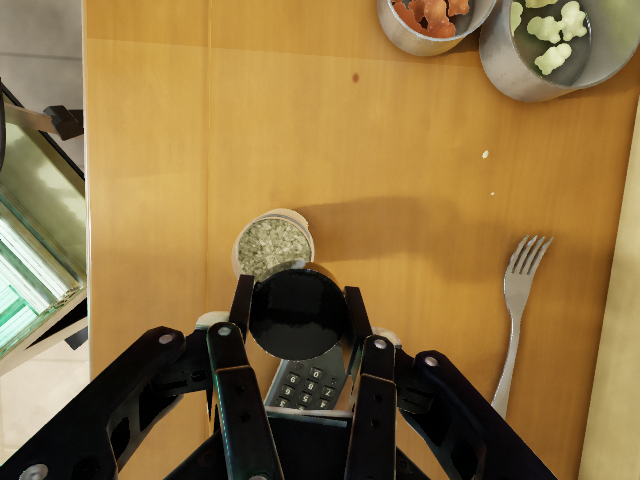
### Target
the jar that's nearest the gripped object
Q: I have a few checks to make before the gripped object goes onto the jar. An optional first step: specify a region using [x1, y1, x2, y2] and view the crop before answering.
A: [190, 170, 400, 380]
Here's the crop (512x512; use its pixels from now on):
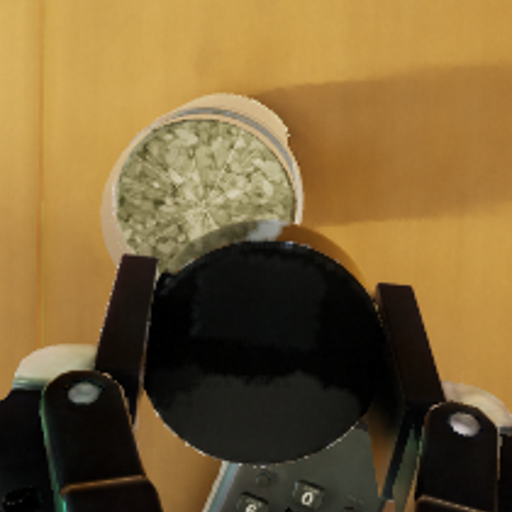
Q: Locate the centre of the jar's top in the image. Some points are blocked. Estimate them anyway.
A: (204, 207)
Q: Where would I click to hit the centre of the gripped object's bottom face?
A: (262, 329)
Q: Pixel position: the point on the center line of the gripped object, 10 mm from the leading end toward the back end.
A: (263, 352)
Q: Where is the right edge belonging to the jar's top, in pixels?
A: (291, 206)
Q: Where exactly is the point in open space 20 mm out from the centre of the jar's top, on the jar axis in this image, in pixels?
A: (196, 224)
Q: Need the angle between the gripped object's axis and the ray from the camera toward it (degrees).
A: 25
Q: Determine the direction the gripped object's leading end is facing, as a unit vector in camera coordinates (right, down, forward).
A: [-0.08, -0.26, 0.96]
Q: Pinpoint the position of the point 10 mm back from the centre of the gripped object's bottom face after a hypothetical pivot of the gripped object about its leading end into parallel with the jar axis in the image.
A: (261, 345)
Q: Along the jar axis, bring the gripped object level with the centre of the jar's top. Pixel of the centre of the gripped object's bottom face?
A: (263, 302)
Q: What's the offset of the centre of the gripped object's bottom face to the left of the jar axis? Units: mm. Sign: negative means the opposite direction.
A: -12
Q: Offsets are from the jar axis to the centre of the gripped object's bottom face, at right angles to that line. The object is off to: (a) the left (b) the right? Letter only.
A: b
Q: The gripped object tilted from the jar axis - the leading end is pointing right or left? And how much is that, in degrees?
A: 2° left
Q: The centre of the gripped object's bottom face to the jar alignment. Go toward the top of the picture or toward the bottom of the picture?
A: up
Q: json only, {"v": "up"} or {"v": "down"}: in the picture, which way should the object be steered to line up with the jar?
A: {"v": "up"}
